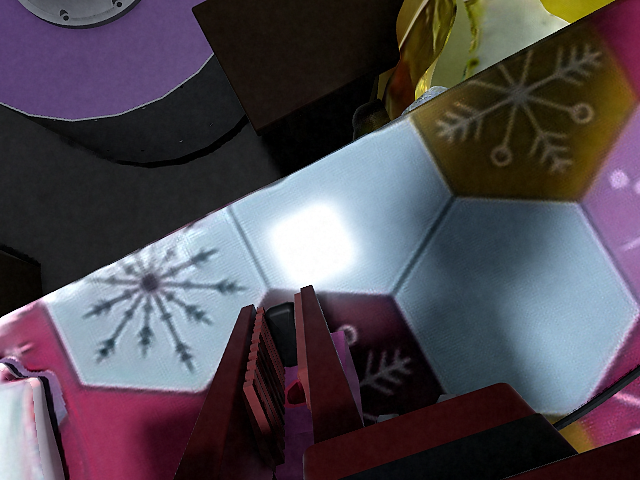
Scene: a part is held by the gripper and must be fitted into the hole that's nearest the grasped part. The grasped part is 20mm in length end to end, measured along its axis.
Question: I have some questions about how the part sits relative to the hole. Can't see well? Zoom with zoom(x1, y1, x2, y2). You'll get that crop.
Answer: zoom(230, 270, 420, 460)
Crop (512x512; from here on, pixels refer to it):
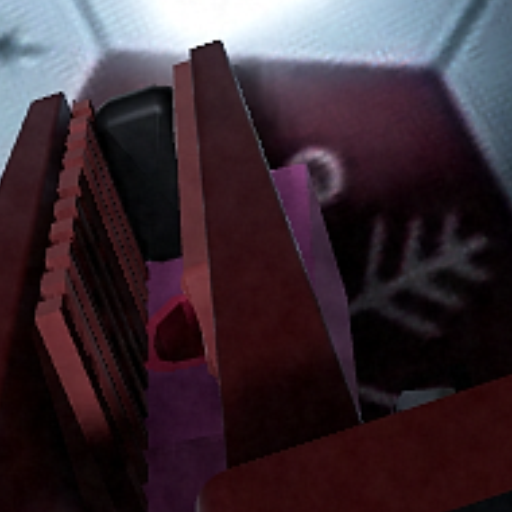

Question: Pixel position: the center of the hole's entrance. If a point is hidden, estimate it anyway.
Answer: (211, 323)

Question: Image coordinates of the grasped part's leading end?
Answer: (187, 250)

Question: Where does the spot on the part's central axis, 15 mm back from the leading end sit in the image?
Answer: (144, 133)

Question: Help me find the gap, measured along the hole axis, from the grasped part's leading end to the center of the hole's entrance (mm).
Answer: 13.9 mm

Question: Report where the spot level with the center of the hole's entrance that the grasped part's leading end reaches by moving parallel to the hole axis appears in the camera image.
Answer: (221, 345)

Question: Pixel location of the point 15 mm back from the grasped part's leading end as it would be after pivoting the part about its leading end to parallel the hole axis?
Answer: (148, 141)

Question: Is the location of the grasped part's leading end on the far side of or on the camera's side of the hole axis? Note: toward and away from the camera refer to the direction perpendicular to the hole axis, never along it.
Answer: camera's side

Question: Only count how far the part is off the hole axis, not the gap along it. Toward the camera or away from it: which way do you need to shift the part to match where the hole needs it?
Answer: Away

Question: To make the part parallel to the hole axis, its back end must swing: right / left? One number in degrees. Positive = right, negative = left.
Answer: 0.2

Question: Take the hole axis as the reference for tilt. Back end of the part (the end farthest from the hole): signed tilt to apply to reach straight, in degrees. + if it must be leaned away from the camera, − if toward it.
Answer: -8.6°

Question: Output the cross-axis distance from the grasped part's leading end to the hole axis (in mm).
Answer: 4.2 mm
